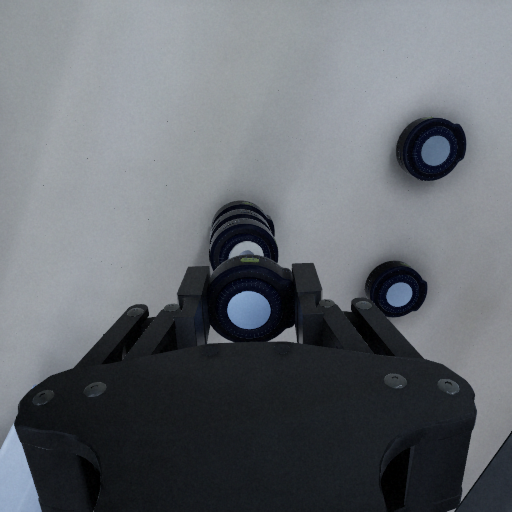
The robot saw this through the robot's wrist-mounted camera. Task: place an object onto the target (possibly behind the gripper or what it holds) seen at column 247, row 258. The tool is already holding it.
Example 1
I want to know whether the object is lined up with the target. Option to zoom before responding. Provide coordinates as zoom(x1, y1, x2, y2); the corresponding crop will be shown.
zoom(180, 240, 310, 370)
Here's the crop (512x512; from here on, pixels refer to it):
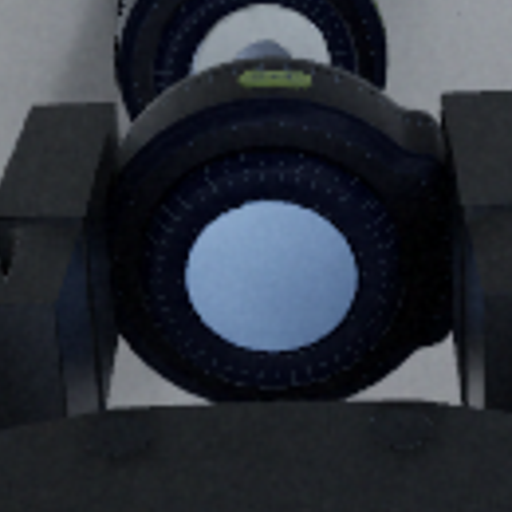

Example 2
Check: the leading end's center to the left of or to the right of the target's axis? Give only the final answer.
left

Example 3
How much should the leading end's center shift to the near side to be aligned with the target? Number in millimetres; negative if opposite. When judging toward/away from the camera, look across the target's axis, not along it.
0

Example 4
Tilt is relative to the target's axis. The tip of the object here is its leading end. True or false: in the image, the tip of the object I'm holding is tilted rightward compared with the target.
True

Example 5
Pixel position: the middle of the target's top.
(264, 71)

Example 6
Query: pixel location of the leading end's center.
(285, 208)

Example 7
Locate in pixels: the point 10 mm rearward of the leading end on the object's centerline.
(283, 264)

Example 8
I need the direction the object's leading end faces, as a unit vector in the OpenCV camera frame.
[0.01, -0.39, 0.92]

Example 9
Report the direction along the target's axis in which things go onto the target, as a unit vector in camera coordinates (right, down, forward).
[-0.09, -0.33, 0.94]

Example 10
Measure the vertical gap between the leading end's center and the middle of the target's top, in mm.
35

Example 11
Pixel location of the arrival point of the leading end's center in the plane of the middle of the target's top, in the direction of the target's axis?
(256, 70)

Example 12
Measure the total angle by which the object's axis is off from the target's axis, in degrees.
7
